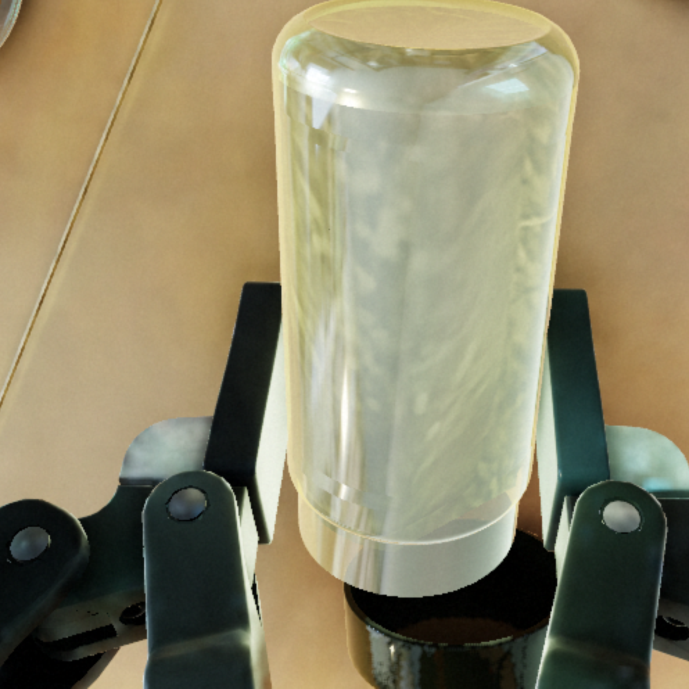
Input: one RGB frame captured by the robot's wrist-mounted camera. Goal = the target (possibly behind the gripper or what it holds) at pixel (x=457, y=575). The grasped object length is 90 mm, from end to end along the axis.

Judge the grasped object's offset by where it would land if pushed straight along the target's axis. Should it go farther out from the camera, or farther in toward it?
Farther out from the camera, 3.9 mm.
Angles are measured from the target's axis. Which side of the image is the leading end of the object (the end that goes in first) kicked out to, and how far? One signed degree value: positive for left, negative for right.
4°
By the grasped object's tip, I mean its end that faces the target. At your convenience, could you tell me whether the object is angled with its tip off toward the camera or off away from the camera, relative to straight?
Away
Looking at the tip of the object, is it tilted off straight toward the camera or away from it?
Away
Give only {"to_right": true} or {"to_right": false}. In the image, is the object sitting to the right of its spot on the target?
{"to_right": false}
